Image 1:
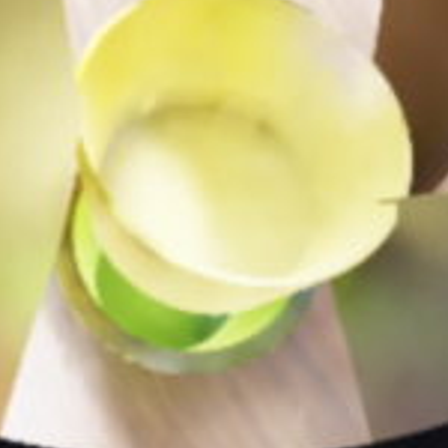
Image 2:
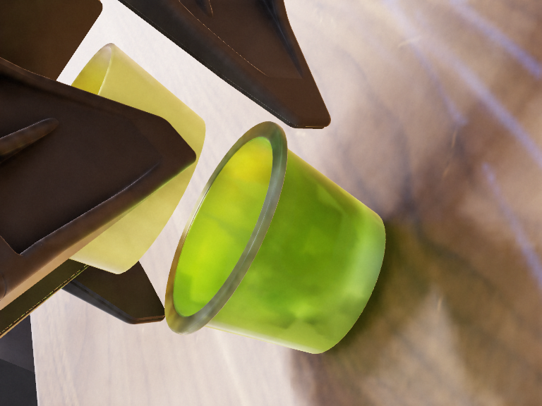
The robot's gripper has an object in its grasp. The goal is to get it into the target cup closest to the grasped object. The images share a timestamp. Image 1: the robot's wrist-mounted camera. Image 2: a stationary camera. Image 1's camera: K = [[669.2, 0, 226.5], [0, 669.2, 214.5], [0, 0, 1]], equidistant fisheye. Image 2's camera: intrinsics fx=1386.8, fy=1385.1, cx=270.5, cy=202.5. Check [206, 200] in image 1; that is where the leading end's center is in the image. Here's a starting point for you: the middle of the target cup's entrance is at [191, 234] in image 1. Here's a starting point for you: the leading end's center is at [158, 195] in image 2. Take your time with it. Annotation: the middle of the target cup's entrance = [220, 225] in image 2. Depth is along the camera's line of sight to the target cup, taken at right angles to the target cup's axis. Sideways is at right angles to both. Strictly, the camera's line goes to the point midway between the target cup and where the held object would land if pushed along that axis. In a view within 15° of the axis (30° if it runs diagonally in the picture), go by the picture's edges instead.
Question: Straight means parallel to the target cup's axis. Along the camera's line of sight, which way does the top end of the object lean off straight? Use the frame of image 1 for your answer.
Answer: Away from the camera
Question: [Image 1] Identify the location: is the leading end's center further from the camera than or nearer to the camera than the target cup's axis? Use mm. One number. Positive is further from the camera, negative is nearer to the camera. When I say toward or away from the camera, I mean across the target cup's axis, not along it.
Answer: 0.3
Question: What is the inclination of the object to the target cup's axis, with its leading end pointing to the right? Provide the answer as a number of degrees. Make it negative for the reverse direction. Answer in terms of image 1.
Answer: 0
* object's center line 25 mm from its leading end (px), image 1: [246, 126]
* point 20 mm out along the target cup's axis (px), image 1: [211, 195]
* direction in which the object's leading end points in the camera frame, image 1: [-0.26, 0.42, 0.87]
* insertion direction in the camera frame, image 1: [-0.22, 0.36, 0.90]
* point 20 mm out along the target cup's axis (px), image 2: [147, 191]
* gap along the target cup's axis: 17.0 mm
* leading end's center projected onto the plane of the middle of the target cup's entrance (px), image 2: [219, 224]
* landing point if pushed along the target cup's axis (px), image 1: [189, 232]
